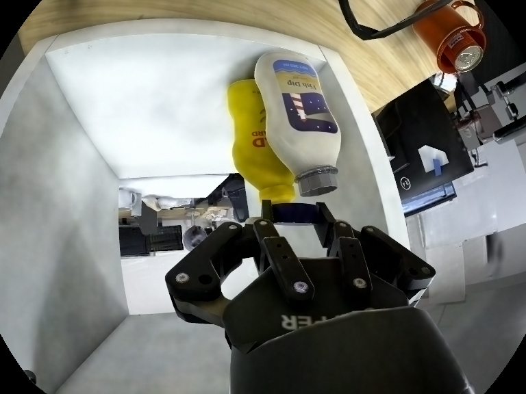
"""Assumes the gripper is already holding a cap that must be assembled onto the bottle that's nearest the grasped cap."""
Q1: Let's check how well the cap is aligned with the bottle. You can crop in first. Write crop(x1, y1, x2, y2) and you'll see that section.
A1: crop(190, 120, 370, 300)
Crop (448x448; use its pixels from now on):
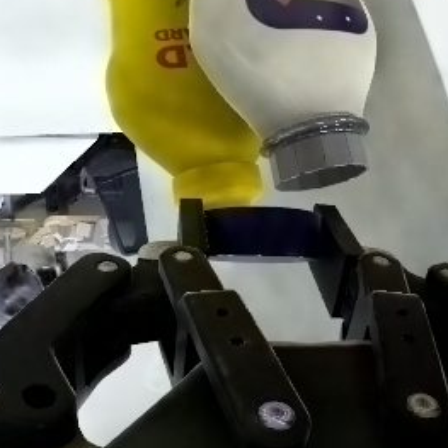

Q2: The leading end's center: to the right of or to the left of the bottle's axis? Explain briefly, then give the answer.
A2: Leading end at x=259, y=216, bottle at x=323, y=179
Gap along the axis ≈ 9.9 mm
Pushed straight on, it lands at x=253, y=187
Its miss has a component of 70.0 px left
Scale that way ≈ 2.94 px/mm
Offset = 70.0 / 2.94 = 23.8 mm
=> left
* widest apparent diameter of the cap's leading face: 122 px
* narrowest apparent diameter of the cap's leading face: 19 px
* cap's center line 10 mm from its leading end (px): x=258, y=246
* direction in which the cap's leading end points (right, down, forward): [0.04, -0.98, 0.19]
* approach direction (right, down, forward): [-0.16, -0.96, 0.23]
